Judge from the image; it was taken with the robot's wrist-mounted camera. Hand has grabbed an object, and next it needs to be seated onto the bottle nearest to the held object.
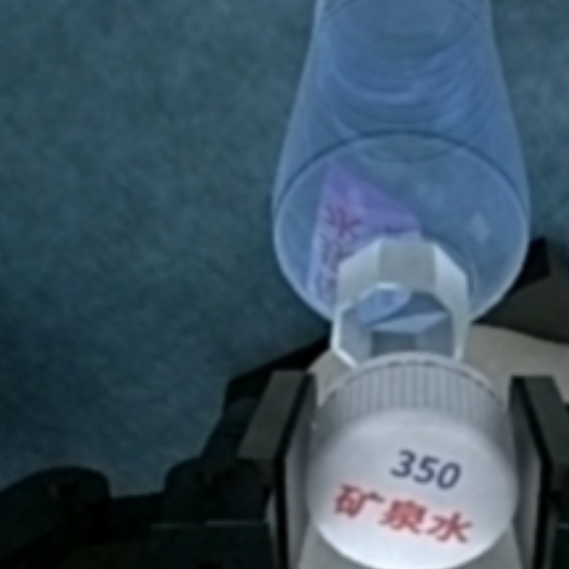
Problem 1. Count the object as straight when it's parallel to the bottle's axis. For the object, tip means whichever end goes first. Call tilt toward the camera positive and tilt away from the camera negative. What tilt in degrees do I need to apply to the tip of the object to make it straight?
+14°
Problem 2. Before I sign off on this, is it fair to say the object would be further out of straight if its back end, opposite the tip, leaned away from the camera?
No
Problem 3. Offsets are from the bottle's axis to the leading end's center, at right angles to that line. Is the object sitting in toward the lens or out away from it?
in
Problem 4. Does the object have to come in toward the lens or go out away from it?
out
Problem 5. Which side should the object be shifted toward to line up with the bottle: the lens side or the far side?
the far side
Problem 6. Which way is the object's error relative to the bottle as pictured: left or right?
Right
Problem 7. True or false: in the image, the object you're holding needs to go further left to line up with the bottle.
True
